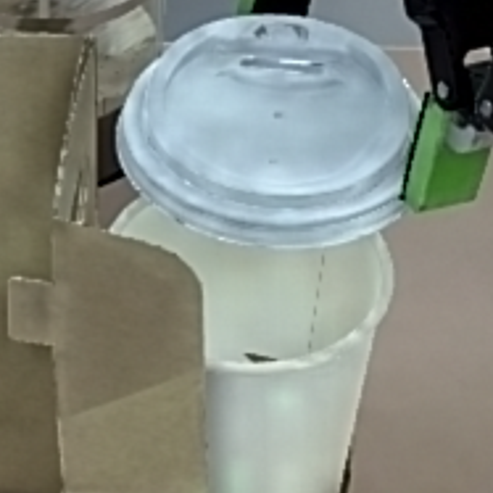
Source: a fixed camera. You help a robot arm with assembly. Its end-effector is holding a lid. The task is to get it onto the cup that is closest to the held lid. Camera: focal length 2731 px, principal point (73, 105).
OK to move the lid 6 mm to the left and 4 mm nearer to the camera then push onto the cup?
Yes. It's already straight, so go ahead.
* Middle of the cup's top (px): (245, 263)
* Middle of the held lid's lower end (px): (274, 142)
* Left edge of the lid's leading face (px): (116, 129)
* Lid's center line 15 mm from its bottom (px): (278, 102)
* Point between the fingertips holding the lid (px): (342, 140)
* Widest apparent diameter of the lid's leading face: 318 px
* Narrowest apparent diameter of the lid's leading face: 205 px
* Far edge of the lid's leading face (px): (281, 44)
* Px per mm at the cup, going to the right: 3.3
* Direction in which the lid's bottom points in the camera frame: [-0.02, 0.77, 0.64]
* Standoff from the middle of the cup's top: 44 mm
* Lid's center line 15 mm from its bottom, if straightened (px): (277, 102)
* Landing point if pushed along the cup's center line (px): (266, 255)
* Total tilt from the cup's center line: 1°
